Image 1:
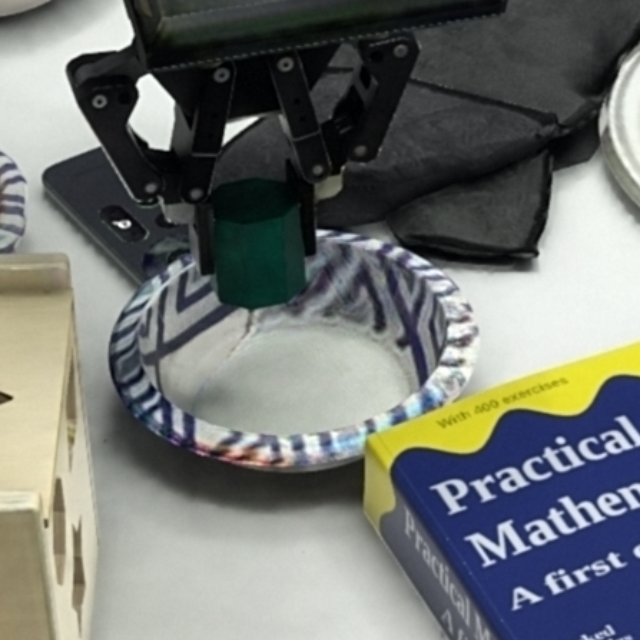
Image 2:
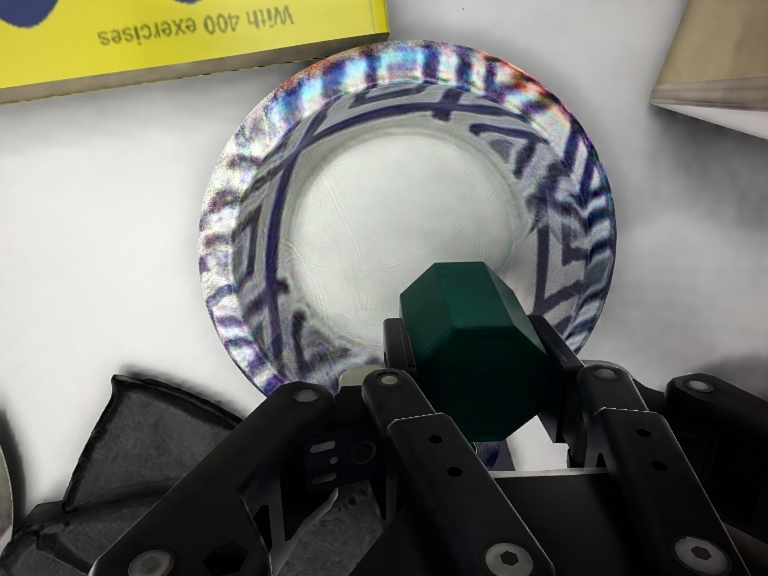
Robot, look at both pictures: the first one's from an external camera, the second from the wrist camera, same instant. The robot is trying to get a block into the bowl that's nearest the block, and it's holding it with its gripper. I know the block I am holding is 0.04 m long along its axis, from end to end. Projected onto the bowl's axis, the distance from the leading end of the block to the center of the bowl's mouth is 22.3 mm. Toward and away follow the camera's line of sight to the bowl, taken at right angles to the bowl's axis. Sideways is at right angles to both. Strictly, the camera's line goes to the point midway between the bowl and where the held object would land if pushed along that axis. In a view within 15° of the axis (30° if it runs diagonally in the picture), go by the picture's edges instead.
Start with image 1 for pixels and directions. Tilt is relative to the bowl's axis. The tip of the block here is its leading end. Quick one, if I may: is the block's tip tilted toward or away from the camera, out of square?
Toward
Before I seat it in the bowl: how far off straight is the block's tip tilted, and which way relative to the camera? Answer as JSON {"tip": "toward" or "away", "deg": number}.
{"tip": "toward", "deg": 8}
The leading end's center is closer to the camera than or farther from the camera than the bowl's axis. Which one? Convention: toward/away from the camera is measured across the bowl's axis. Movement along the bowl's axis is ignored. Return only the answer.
farther
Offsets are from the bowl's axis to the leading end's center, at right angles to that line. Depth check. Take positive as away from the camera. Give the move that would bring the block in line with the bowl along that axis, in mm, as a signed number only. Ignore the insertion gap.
-5
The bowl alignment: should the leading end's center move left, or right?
right
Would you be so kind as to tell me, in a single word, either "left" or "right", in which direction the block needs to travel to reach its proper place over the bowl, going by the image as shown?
right
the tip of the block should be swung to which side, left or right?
left
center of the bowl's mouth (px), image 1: (292, 334)
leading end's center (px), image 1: (258, 285)
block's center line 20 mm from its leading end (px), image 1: (254, 243)
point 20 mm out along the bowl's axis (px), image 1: (290, 296)
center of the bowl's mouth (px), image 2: (413, 271)
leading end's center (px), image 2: (455, 313)
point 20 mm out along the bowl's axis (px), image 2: (419, 288)
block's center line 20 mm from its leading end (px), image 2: (466, 346)
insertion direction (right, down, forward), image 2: [-0.06, -0.31, 0.95]
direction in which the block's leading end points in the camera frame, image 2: [-0.05, -0.45, 0.89]
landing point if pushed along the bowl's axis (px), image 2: (444, 291)
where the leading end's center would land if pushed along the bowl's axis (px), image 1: (261, 327)
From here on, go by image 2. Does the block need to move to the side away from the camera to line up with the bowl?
No
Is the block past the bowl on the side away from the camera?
Yes
